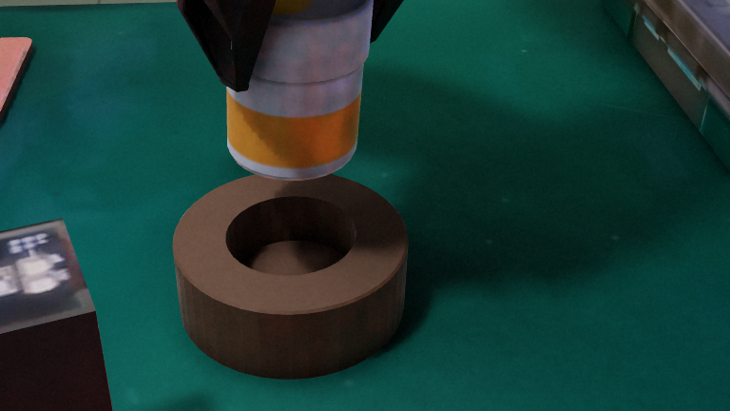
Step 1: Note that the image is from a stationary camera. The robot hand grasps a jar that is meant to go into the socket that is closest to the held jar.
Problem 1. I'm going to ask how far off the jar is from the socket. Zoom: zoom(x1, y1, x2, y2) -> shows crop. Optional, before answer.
zoom(150, 0, 550, 400)
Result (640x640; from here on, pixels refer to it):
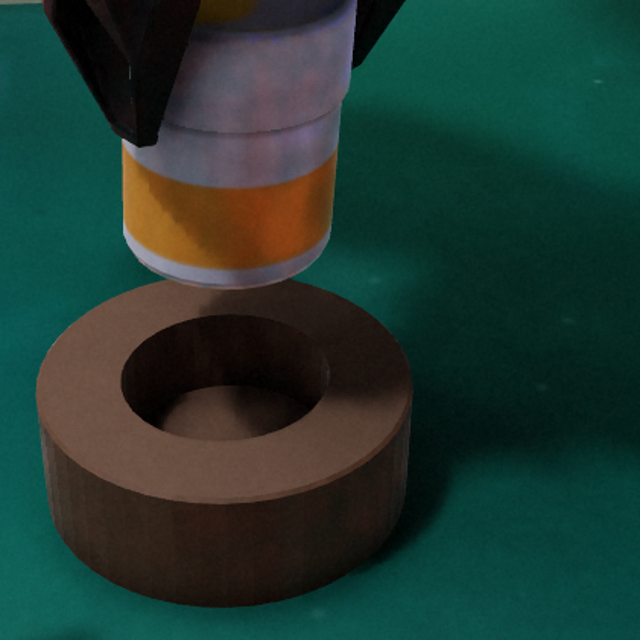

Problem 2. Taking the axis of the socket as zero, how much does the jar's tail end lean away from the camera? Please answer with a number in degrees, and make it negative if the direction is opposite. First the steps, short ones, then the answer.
If it were straight, the jar would be seen about 58° from end-on
It's seen about 57° from end-on
Its tail end leans 58 - 57 = 1° nearer to the camera, so its leading end points further from the camera
So: -1

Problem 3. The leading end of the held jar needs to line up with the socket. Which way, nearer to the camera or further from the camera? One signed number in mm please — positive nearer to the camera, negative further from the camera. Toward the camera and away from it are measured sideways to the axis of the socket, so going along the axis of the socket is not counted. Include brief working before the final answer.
Leading end at (227, 233), socket at (225, 374)
Gap along the axis ≈ 21.8 mm
Pushed straight in, it lands at (229, 350)
Its miss has a component of 23.6 px further from the camera
Scale that way ≈ 3.81 px/mm
Offset = 23.6 / 3.81 = 6.2 mm
So: 6.2

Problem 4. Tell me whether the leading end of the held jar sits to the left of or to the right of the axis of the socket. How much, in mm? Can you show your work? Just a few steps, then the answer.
Leading end at (227, 233), socket at (225, 374)
Gap along the axis ≈ 21.8 mm
Pushed straight in, it lands at (229, 350)
Its miss has a component of 4.5 px to the right
Scale that way ≈ 6.38 px/mm
Offset = 4.5 / 6.38 = 0.7 mm
So: right, 0.7 mm

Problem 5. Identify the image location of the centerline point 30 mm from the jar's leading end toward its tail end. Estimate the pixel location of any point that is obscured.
(231, 50)

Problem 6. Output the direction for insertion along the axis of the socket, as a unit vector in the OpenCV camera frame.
[-0.03, 0.81, 0.58]

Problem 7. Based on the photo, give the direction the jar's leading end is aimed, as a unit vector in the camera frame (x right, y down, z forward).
[-0.07, 0.81, 0.59]

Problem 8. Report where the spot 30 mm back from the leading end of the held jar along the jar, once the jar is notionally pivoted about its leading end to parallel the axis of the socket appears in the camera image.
(224, 49)

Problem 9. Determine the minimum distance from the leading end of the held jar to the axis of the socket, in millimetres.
6.2 mm
